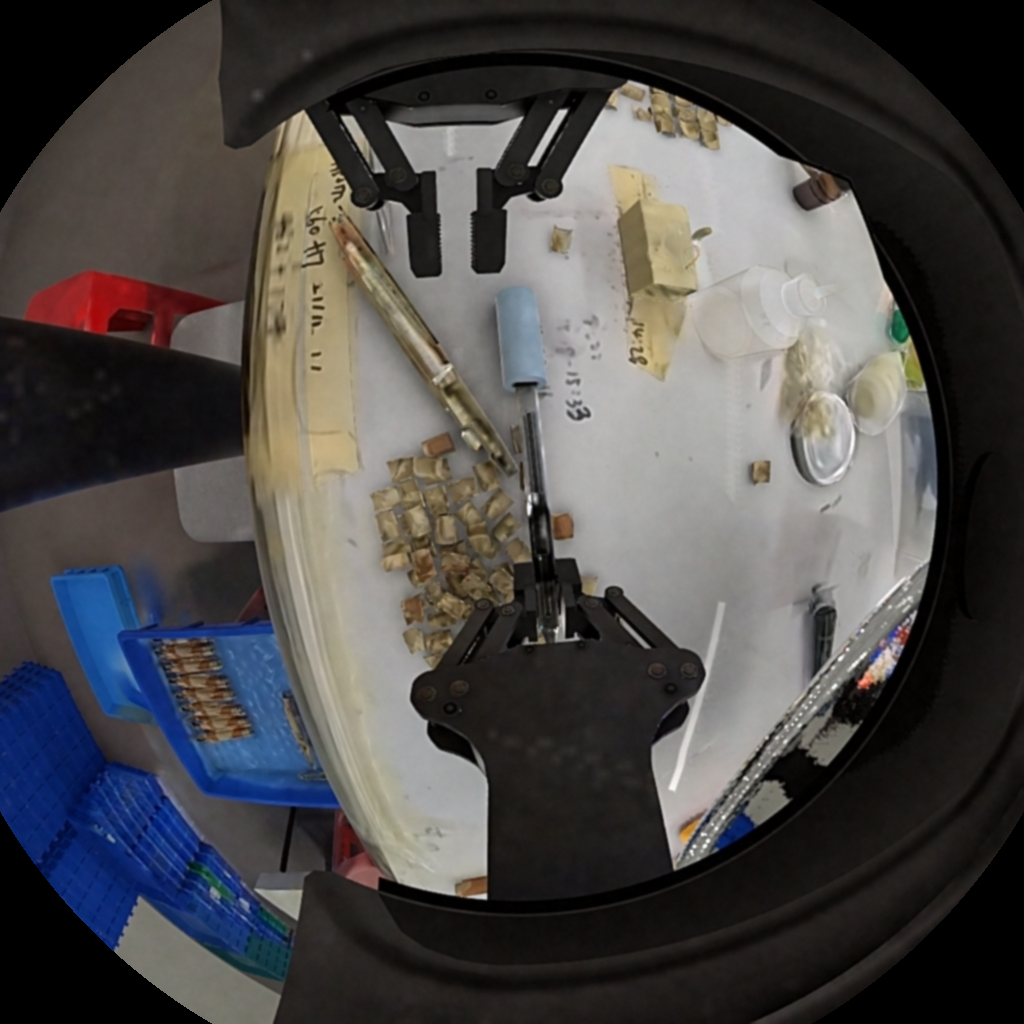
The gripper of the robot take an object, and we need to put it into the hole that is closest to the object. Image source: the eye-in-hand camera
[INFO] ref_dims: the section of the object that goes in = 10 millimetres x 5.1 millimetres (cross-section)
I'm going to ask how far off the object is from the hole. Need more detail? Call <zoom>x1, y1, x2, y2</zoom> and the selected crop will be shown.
<zoom>470, 360, 570, 460</zoom>
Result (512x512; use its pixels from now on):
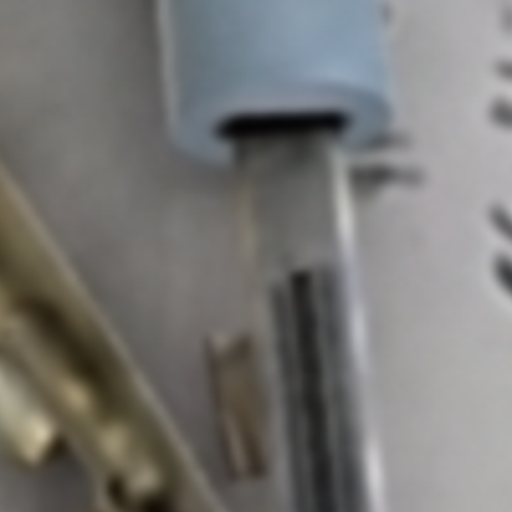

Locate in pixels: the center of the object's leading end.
(287, 144)

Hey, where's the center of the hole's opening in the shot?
(283, 125)

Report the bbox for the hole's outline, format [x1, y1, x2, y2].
[221, 111, 345, 140]

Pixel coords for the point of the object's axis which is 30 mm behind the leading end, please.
(321, 460)

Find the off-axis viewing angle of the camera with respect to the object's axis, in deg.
68°

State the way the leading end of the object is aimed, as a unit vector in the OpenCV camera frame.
[-0.09, -0.99, 0.08]

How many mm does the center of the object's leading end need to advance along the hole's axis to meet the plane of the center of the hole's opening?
1.0 mm

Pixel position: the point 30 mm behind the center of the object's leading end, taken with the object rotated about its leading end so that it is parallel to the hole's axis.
(319, 459)

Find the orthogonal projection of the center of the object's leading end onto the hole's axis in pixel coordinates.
(284, 135)

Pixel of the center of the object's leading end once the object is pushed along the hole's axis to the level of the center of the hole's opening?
(286, 134)

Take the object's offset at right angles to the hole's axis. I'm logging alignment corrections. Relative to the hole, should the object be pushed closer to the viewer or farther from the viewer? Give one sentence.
It should be pushed closer to the viewer.

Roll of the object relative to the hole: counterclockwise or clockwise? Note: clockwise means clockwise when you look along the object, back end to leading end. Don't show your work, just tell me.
Counterclockwise

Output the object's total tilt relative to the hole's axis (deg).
1°
